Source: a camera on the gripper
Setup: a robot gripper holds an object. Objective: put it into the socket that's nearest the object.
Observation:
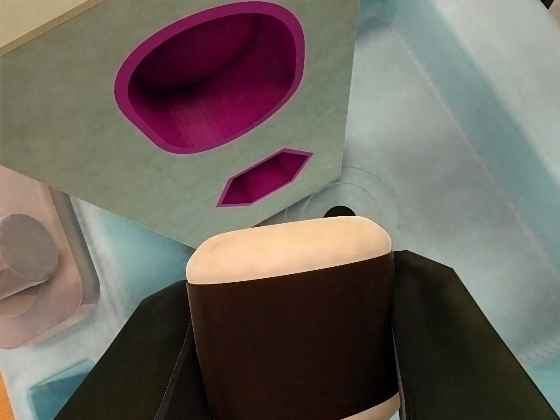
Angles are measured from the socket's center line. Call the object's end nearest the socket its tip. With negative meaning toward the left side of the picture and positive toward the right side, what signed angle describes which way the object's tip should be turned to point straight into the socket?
-21°
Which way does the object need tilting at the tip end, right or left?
Left
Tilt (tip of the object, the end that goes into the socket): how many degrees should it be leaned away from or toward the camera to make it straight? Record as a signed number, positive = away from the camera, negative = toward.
12°
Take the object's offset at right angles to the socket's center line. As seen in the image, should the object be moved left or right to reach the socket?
Right
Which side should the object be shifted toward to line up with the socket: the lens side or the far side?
the far side
